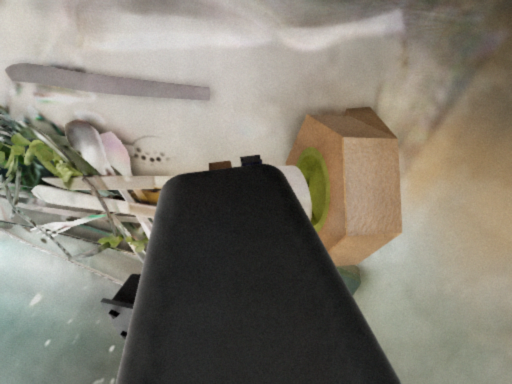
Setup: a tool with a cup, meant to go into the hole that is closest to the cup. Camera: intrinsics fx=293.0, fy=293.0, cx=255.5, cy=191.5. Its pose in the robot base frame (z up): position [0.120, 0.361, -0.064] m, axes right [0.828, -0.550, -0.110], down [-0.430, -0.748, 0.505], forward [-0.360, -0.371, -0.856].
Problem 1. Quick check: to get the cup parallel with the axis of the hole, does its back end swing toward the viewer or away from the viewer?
toward
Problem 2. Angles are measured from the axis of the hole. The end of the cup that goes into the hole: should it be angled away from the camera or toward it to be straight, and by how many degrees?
Away from the camera, 2°
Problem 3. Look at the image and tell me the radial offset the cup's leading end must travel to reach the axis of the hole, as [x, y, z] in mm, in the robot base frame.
[-0.1, 2.3, -4.5]
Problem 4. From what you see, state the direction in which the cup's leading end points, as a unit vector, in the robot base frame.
[0.80, -0.46, -0.38]
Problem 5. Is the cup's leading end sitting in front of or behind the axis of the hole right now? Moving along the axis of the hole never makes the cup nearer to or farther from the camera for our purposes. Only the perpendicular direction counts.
in front
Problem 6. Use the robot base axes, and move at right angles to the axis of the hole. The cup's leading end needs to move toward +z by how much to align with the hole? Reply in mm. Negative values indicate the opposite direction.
-4.5
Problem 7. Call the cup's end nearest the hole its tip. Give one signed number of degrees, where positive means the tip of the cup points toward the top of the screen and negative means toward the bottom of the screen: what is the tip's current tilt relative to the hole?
10
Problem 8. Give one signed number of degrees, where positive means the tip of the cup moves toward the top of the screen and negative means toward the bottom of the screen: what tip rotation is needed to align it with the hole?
-10
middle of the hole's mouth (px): x=308, y=190
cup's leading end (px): x=298, y=196
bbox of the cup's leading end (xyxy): [287, 165, 312, 227]
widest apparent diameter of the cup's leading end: 64 px
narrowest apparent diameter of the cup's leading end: 22 px
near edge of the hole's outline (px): x=325, y=189
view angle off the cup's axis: 70°
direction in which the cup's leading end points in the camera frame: [0.96, -0.19, 0.21]
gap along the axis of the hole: 9.1 mm
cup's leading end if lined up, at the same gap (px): x=296, y=190
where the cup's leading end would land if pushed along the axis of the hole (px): x=310, y=196
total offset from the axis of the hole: 5.1 mm
